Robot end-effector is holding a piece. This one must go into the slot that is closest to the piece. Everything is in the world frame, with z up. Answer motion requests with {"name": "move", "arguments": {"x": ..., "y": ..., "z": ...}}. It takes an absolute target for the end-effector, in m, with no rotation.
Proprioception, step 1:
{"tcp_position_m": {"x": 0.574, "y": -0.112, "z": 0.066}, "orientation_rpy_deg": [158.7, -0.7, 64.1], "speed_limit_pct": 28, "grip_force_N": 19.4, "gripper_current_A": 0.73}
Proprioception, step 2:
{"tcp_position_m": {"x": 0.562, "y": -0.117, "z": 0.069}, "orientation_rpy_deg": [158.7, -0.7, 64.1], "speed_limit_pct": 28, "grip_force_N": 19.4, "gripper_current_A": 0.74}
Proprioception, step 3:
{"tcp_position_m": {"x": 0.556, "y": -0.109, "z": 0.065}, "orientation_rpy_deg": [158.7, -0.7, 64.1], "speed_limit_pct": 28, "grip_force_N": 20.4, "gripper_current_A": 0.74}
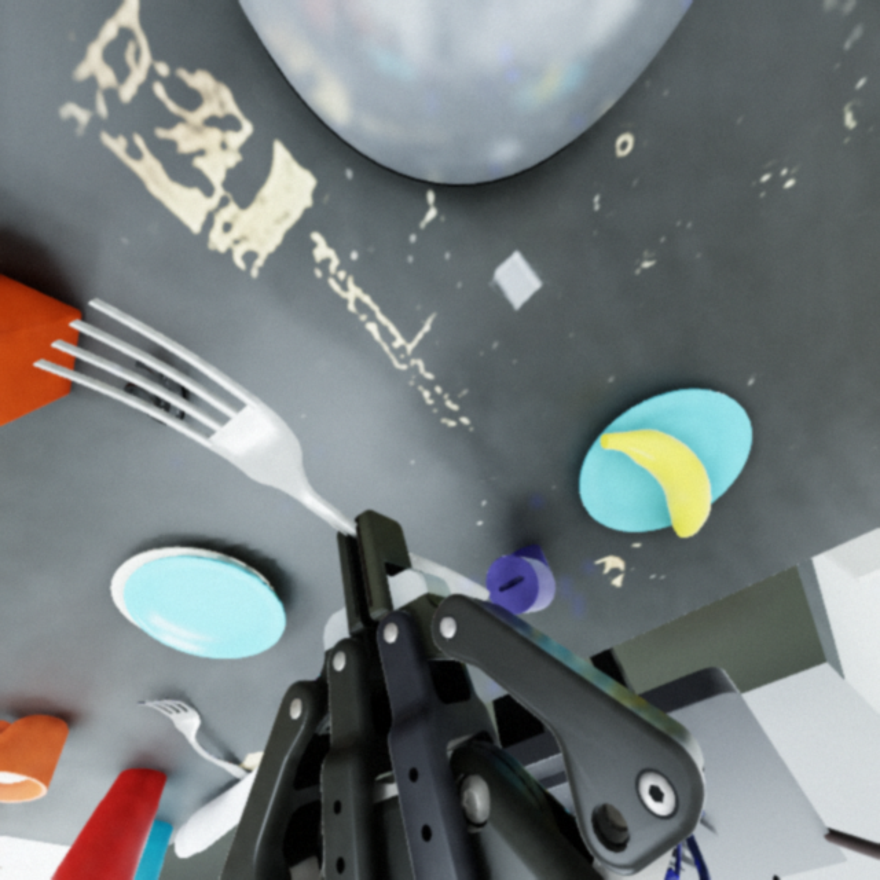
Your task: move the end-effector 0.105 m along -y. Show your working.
Now at {"x": 0.556, "y": -0.109, "z": 0.065}
Move by {"x": 0.000, "y": -0.105, "z": 0.000}
x: 0.556 + 0.000 = 0.556
y: -0.109 - 0.105 = -0.214
z: 0.065 + 0.000 = 0.065
Answer: {"name": "move", "arguments": {"x": 0.556, "y": -0.214, "z": 0.065}}
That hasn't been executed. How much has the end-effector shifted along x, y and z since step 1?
{"x": -0.018, "y": 0.003, "z": -0.001}
